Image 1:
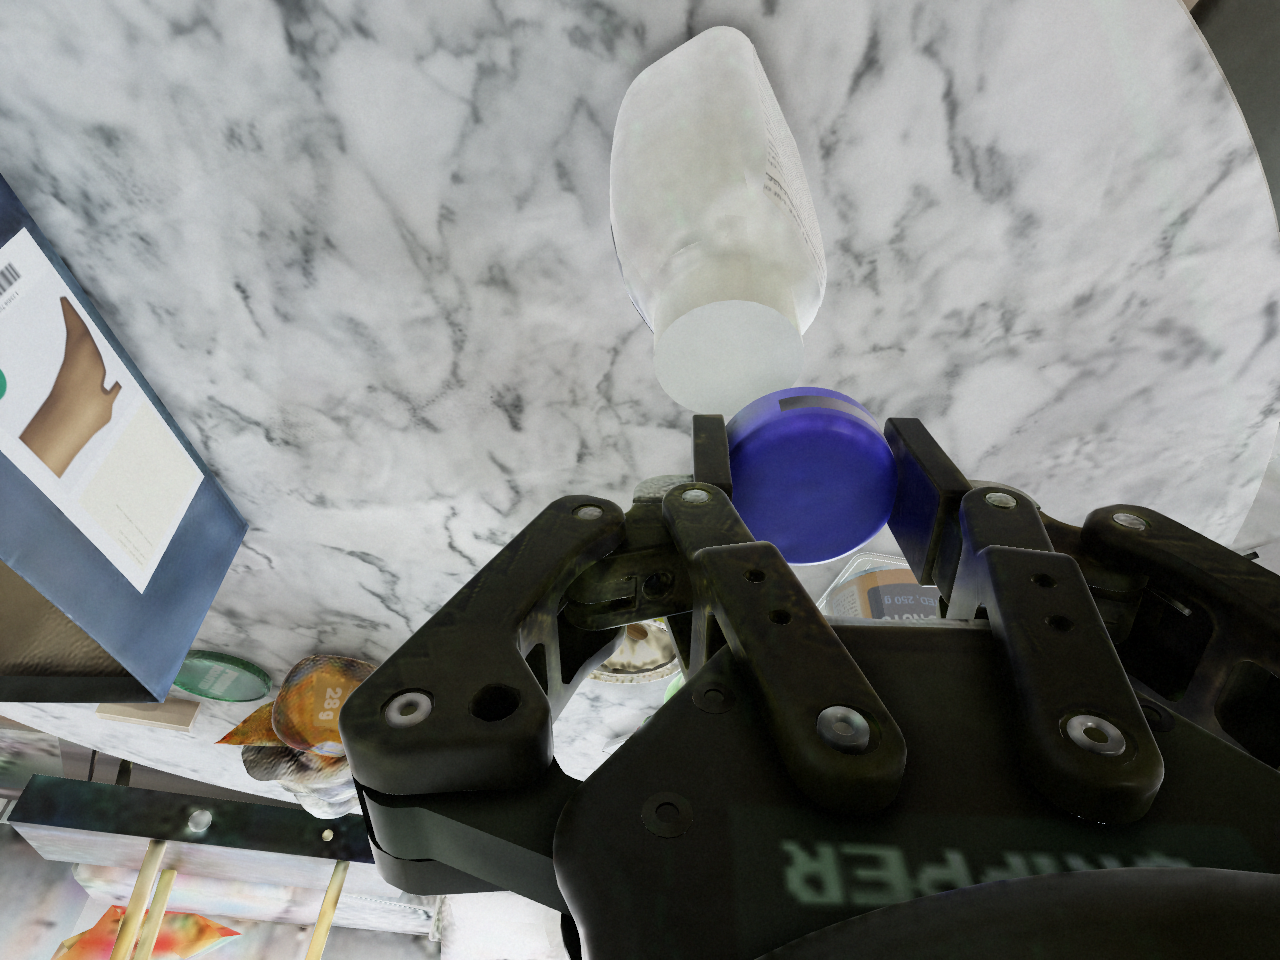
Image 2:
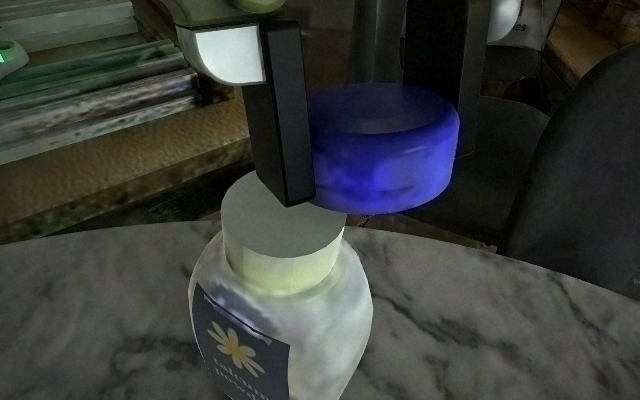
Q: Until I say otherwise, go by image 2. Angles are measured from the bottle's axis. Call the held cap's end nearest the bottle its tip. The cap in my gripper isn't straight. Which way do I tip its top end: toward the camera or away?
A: Toward the camera.
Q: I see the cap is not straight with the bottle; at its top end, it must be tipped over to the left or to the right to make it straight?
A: It must be tipped to the right.
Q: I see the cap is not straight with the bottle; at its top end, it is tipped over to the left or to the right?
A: It is tipped to the left.
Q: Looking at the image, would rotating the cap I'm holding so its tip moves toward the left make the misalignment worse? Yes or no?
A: No
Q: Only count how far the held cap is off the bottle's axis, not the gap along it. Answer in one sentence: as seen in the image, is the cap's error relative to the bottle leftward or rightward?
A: Its error is rightward.
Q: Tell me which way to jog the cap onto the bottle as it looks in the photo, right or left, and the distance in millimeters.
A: Left, 20.9 millimeters
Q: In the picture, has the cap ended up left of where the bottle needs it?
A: No
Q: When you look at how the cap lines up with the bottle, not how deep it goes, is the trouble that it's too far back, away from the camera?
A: No
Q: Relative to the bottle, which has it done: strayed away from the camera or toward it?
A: toward
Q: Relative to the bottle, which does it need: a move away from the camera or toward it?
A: away
